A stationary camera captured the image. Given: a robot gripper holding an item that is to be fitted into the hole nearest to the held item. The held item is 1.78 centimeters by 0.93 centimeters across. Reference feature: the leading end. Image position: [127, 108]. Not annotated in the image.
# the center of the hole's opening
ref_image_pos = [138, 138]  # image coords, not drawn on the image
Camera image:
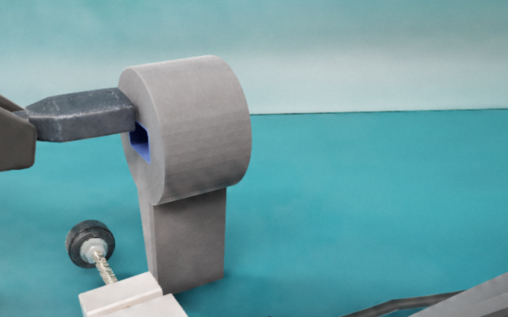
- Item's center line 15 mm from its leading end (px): [80, 115]
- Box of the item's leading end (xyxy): [117, 85, 136, 132]
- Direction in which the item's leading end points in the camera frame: [0.92, -0.21, 0.33]
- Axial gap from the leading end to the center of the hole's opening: 1.5 mm
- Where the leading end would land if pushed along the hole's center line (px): [131, 107]
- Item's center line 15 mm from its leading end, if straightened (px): [80, 116]
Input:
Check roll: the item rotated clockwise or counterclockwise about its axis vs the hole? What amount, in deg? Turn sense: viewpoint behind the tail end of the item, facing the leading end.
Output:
7° clockwise
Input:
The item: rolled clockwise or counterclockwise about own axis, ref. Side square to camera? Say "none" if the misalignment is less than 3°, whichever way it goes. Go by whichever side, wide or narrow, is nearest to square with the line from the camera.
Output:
Clockwise
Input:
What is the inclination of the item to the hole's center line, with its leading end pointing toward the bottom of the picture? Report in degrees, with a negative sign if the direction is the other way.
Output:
1
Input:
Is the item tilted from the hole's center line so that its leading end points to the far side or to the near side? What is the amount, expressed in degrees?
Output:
1° to the far side
